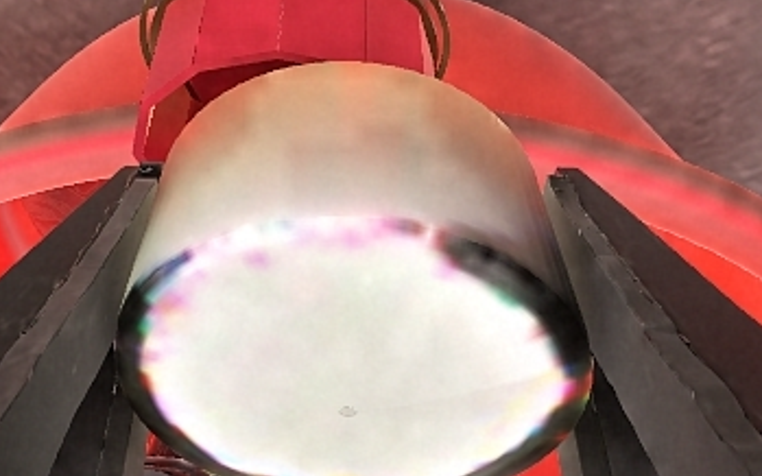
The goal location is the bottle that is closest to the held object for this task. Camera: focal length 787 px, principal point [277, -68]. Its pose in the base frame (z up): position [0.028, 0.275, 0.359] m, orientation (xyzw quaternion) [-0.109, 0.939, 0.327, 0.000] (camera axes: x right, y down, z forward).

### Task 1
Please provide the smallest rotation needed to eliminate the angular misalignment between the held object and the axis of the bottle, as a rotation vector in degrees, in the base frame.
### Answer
[-9, -2, 0]

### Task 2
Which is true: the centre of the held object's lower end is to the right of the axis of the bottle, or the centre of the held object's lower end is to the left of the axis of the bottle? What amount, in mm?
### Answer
7.9 mm right

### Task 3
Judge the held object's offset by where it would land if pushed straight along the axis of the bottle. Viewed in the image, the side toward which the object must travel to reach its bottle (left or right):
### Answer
Left

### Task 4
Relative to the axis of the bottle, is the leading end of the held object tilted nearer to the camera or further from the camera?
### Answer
Further

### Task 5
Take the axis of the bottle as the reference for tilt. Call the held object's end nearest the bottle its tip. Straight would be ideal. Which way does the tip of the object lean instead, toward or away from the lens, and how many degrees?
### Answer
Away from the lens, 9.5°

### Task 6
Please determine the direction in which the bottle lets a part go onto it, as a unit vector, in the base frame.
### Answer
[0.00, 0.00, -1.00]

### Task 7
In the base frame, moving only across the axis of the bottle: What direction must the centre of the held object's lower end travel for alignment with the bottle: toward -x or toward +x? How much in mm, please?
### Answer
7.7 mm +x

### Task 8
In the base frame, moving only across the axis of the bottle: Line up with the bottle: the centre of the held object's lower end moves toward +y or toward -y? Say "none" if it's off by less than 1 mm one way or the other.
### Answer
+y

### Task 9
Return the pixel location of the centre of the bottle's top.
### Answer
[285, 160]

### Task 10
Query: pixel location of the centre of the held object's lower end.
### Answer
[346, 207]

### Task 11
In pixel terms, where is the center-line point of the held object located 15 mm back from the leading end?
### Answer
[346, 318]

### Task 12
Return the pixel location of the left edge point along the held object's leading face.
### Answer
[161, 195]

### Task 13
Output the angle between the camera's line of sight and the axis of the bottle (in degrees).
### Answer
54.2

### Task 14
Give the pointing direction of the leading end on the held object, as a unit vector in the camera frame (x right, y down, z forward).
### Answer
[0.08, -0.47, 0.88]

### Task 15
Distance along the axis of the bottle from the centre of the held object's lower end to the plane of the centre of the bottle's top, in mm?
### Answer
6.4 mm

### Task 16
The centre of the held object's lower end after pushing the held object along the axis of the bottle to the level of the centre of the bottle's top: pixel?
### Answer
[346, 163]
